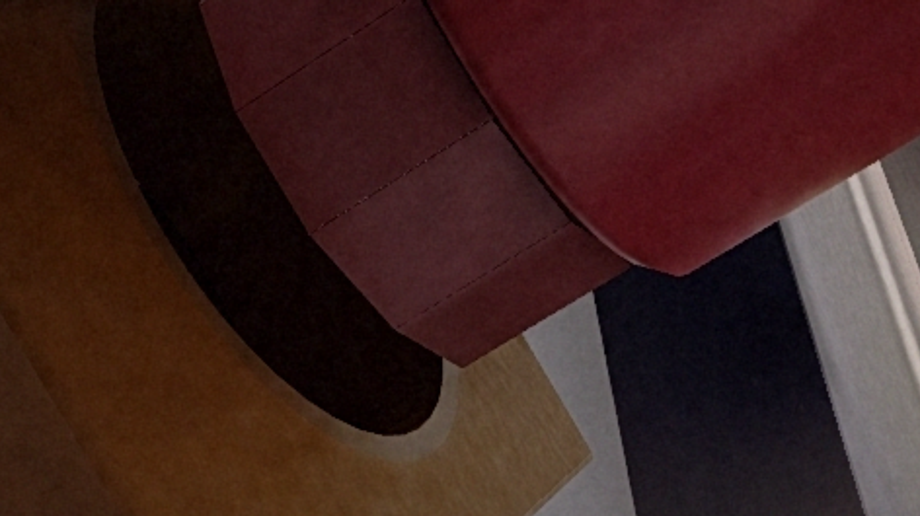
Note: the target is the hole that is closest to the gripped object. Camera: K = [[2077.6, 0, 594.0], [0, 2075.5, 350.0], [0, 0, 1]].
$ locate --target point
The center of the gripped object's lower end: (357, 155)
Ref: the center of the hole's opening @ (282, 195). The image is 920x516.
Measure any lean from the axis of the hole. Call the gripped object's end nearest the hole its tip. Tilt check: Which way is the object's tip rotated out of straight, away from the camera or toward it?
The tip is rotated 2.7° toward the camera.
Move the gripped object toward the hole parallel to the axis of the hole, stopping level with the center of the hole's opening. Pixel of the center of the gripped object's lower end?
(287, 199)
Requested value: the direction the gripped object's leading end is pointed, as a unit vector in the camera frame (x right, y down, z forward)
[-0.83, 0.49, 0.26]
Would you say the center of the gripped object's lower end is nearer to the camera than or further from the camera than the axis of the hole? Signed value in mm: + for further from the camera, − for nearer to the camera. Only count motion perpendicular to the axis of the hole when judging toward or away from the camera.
0.7
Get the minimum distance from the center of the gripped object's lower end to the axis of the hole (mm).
1.1
